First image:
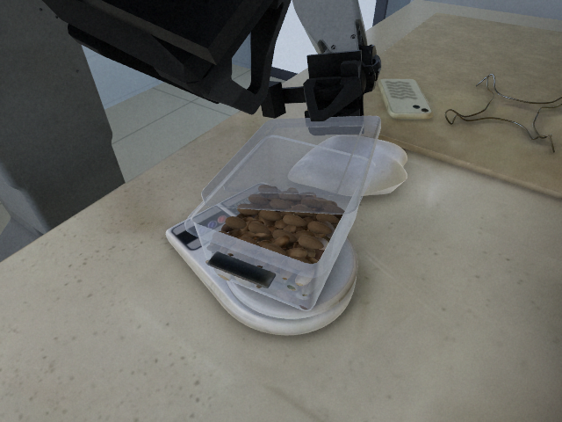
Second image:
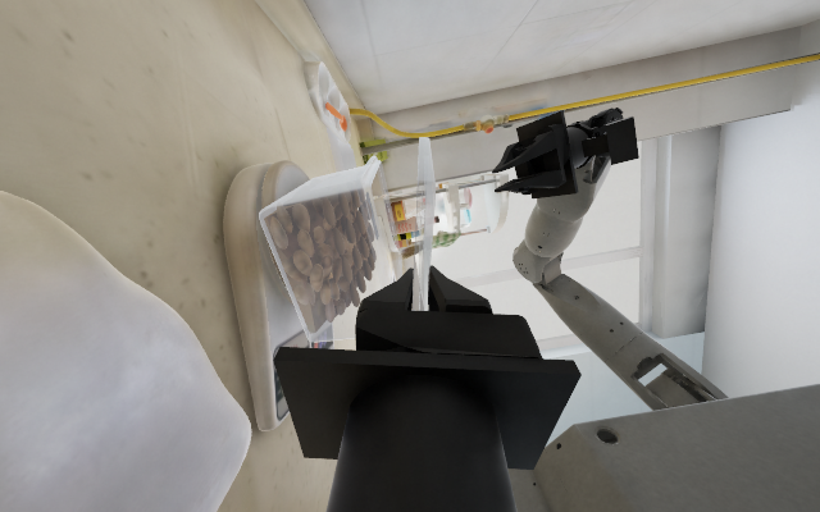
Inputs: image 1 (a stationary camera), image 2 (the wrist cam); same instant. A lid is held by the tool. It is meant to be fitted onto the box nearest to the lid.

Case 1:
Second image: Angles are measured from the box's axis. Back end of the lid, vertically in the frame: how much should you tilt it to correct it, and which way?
13°, up

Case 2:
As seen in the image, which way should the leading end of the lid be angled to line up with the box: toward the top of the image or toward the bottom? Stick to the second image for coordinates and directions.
bottom

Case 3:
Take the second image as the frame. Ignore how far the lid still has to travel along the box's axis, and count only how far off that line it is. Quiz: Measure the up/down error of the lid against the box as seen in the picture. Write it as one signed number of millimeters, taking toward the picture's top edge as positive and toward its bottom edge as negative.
+1.8 mm

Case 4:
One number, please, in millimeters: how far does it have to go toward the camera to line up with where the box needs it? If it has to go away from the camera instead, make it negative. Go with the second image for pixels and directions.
-15.3 mm

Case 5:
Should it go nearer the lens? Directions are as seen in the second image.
No
